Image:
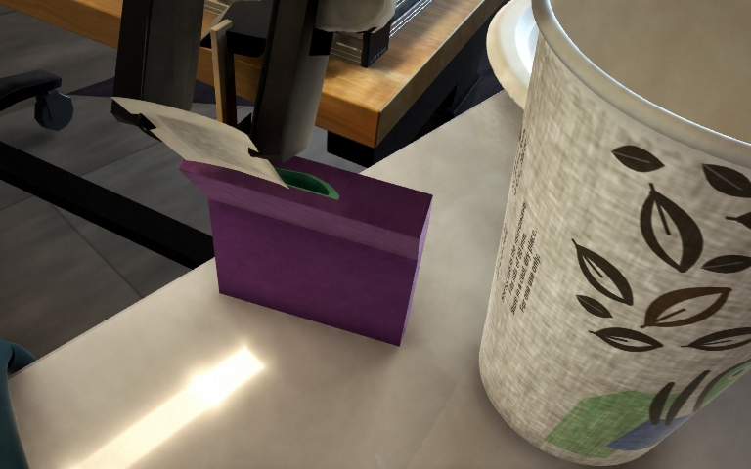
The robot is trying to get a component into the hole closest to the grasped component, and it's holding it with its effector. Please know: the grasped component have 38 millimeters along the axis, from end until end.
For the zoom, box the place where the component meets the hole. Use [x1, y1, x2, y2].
[110, 0, 450, 340]
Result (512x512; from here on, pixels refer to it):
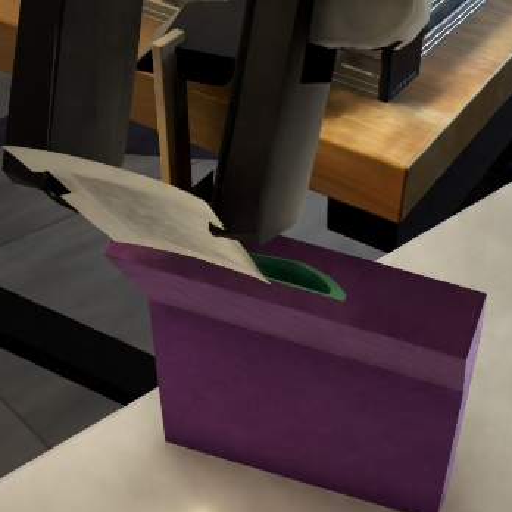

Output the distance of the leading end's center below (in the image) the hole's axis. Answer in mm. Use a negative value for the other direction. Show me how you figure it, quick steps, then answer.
Leading end at [193, 260], hole at [250, 260]
Gap along the axis ≈ 2.6 mm
Pushed straight in, it lands at [198, 265]
Its miss has a component of 4.2 px toward the bottom of the picture
Scale that way ≈ 5.86 px/mm
Offset = 4.2 / 5.86 = 0.7 mm
Final answer: 0.7

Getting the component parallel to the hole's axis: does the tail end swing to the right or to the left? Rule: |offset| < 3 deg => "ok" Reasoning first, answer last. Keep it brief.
Leading end at [193, 260]
30 mm back along its center line: [127, 192]
If it were straight, that would be at [132, 179]
The difference has a component of 4.0 px to the left
At about 7.72 px/mm, that's 4.0 / 7.72 = 0.5 mm
Its tail end leans asin(0.5 / 30) = 1° that way, so its leading end points to the right
Final answer: ok

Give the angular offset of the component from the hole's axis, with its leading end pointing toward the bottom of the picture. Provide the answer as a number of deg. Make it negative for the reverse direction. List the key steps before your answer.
Leading end at [193, 260]
30 mm back along its center line: [127, 192]
If it were straight, that would be at [132, 179]
The difference has a component of 12.7 px toward the bottom of the picture
At about 7.26 px/mm, that's 12.7 / 7.26 = 1.7 mm
Its tail end leans asin(1.7 / 30) = 3° that way, so its leading end points toward the top of the picture
Final answer: -3

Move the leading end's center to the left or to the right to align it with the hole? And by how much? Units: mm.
right, 8.5 mm

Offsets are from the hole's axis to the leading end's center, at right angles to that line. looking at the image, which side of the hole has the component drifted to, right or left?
left

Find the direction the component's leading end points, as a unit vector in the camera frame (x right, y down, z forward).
[0.06, 0.19, 0.98]

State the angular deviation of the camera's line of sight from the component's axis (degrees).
23 deg

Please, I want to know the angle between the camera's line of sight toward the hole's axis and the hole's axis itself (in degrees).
23 deg
